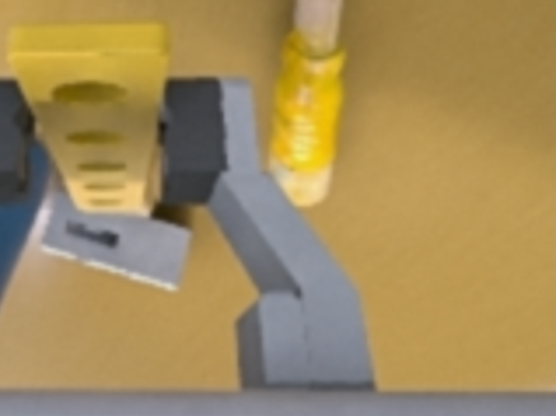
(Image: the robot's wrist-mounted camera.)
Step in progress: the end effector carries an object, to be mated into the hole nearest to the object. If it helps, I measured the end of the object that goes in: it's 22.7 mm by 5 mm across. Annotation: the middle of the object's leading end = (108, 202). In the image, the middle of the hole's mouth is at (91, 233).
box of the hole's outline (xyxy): [64, 219, 119, 248]
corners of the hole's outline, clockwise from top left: (68, 219), (119, 234), (115, 248), (64, 232)
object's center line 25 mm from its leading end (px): (107, 190)
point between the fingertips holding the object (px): (96, 85)
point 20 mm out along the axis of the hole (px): (89, 227)
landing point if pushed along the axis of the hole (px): (112, 225)
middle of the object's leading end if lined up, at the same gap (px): (82, 212)
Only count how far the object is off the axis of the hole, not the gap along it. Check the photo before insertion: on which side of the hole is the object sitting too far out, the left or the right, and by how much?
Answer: The right, 9 mm
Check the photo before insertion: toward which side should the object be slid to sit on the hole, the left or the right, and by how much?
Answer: The left, 9 mm
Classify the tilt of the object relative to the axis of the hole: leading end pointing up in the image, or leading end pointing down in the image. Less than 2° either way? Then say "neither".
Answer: neither
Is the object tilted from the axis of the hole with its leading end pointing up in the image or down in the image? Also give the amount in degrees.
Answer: up, 1°
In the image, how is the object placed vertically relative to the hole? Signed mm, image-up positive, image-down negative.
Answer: +4 mm
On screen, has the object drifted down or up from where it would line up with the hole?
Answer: Up
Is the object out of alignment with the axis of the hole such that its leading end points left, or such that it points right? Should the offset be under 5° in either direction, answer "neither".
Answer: neither
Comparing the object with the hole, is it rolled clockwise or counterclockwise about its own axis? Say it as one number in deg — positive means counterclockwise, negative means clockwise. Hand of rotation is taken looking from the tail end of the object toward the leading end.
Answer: 16
